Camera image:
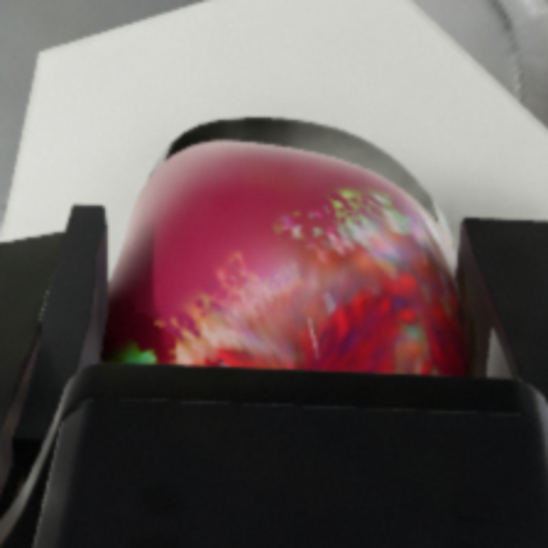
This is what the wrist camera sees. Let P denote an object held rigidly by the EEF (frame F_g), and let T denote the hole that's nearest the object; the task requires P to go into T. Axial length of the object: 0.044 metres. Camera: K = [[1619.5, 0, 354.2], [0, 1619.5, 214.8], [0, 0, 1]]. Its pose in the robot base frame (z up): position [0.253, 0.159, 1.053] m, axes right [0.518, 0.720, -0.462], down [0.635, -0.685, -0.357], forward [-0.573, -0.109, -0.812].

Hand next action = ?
It's lined up and straight, so push it straight in.

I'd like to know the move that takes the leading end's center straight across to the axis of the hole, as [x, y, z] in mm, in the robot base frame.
[0.2, 0.0, -0.2]

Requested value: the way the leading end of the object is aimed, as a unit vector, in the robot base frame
[-0.66, -0.06, -0.75]
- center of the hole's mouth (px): [287, 278]
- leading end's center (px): [283, 311]

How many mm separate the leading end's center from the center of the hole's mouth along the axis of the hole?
Can't tell exactly when looking along the axis: about 19 to 41 mm. A look from the side would settle it.
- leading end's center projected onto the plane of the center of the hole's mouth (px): [285, 276]
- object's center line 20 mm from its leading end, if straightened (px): [281, 349]
